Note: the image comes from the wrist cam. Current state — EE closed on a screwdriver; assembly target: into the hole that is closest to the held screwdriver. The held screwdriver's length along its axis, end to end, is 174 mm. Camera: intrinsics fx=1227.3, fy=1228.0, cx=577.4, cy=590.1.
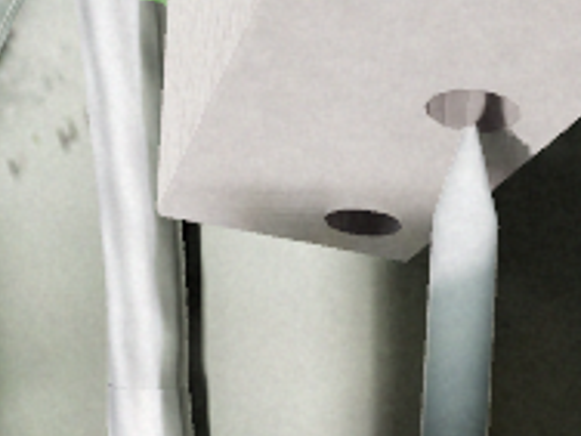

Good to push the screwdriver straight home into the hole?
No. Swing the screwdriver's back end 7° away from the camera, pivoting on its leading end. Shift the screwdriver 0.35 cm away from the camera. Then slide it straight in.
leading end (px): (470, 129)
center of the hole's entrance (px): (473, 111)
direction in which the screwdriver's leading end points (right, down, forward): [0.03, -0.98, 0.18]
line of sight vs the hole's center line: 65°
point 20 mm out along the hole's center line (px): (464, 347)
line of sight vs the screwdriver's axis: 59°
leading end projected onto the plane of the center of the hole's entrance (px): (471, 92)
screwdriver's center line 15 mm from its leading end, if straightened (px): (463, 312)
